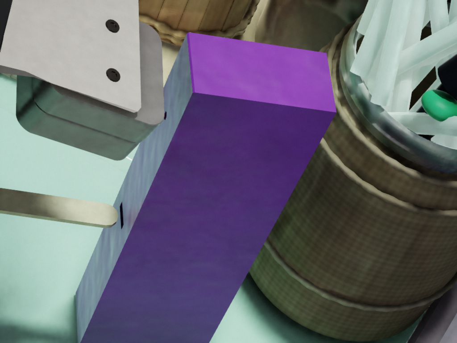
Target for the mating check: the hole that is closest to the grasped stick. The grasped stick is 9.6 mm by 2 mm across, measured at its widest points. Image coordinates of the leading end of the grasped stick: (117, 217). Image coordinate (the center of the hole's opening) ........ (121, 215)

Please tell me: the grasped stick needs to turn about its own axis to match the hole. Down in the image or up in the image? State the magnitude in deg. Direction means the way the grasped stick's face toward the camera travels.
up, 5 degrees

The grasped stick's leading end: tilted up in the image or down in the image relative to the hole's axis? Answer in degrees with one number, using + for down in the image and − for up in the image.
+1

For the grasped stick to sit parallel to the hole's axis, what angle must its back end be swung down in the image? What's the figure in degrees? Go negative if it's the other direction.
+1

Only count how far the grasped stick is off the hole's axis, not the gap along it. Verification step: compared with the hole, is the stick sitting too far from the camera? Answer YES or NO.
NO

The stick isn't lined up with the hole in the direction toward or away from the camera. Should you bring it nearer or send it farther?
Farther

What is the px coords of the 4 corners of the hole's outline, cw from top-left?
(122, 201), (123, 224), (121, 229), (119, 206)

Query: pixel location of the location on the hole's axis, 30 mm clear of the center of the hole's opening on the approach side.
(42, 206)

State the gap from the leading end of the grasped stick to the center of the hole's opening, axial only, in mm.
2.2 mm

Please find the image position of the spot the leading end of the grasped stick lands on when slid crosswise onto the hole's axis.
(115, 214)

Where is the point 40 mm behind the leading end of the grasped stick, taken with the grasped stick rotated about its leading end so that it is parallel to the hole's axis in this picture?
(10, 204)

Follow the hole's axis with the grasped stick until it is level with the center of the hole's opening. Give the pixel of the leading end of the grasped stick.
(123, 218)

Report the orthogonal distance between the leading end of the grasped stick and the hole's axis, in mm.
3.3 mm
